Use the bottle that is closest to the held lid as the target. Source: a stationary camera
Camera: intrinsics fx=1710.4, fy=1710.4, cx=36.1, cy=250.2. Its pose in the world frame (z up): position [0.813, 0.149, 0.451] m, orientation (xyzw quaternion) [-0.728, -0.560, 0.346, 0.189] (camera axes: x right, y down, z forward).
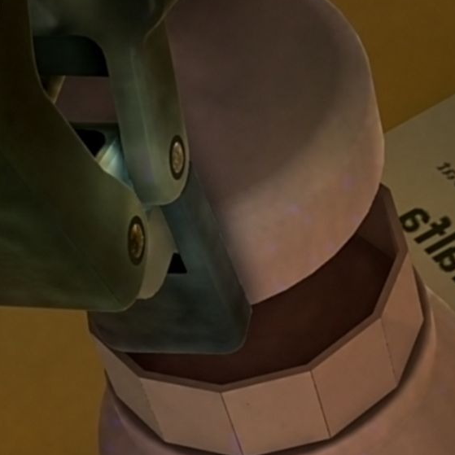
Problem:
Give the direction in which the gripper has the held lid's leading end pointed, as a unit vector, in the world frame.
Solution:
[-0.07, 0.00, -1.00]

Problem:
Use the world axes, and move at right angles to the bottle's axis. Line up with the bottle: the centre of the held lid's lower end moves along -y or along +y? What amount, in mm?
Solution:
+y, 2.1 mm

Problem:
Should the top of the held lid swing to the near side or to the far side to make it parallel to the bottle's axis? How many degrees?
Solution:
Far side, 4 degrees

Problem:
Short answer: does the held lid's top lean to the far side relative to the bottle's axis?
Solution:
No

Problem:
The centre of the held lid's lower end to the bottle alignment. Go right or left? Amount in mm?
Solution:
Right, 2.0 mm

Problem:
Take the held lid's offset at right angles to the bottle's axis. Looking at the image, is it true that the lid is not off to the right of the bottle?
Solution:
Yes

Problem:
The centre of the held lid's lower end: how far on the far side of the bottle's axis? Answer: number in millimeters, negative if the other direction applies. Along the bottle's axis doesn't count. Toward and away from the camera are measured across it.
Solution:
11.5

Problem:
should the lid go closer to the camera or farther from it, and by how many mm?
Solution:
closer to the camera, 11.5 mm

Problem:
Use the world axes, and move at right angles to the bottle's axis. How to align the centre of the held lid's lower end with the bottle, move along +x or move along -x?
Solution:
+x
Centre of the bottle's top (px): [239, 260]
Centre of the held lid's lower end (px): [198, 171]
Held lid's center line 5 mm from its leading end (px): [191, 151]
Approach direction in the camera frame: [0.29, 0.66, 0.69]
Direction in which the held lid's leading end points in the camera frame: [0.28, 0.61, 0.74]
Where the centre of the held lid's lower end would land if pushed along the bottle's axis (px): [212, 216]
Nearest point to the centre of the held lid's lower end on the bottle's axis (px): [225, 215]
